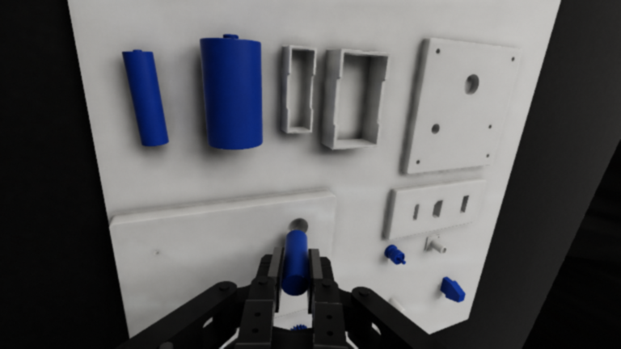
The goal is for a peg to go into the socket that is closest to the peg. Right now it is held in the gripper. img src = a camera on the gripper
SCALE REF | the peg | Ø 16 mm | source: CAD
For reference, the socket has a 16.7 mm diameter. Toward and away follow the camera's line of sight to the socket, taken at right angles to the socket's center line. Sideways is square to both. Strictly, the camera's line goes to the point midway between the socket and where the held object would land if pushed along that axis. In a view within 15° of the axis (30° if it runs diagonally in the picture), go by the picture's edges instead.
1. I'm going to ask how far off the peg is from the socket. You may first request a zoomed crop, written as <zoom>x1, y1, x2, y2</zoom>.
<zoom>260, 180, 390, 310</zoom>
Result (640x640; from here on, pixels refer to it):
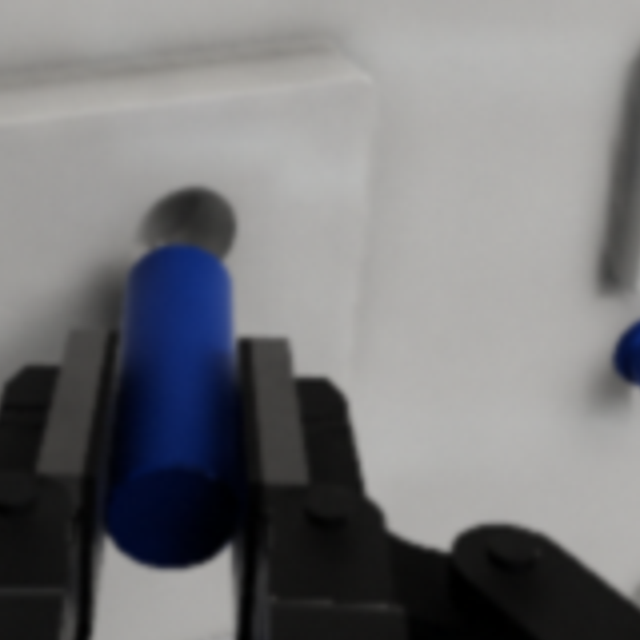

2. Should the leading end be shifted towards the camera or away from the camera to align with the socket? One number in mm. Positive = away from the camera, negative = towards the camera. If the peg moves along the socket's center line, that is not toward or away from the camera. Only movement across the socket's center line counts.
-0.9

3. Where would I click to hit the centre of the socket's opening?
[185, 237]

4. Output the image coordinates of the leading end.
[179, 289]

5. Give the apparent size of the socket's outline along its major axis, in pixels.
111 px

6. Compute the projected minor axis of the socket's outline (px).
87 px

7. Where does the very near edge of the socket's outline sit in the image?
[158, 201]

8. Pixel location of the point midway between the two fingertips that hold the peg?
[174, 425]

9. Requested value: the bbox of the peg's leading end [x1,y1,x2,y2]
[125, 242, 232, 334]

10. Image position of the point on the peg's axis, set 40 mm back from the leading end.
[173, 468]

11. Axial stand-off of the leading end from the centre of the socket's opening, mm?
8.0 mm

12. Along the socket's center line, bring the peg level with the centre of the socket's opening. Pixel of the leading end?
[160, 263]

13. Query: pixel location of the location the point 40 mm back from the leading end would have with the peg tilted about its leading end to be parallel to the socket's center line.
[295, 449]

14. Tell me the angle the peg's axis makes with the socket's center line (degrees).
22°
